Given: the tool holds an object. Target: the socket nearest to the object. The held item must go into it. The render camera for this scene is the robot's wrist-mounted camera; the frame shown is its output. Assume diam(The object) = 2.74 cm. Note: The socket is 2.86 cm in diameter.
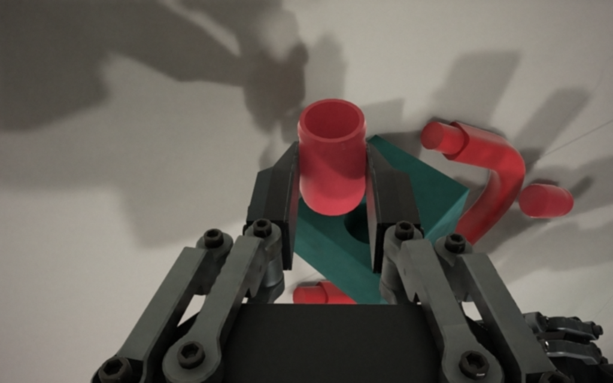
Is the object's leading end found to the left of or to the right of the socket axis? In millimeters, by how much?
19 mm left
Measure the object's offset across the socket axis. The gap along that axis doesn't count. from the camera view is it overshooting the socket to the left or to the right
to the left
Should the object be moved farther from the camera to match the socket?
Yes
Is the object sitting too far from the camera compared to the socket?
No
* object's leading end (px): (332, 193)
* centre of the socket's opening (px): (374, 218)
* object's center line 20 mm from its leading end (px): (332, 161)
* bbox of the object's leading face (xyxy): [302, 171, 363, 217]
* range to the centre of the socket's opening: 21.7 cm
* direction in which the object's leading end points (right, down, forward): [0.05, 0.64, 0.77]
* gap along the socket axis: 22 mm
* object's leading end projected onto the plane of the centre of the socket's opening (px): (333, 222)
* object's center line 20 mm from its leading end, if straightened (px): (332, 161)
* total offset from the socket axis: 19 mm
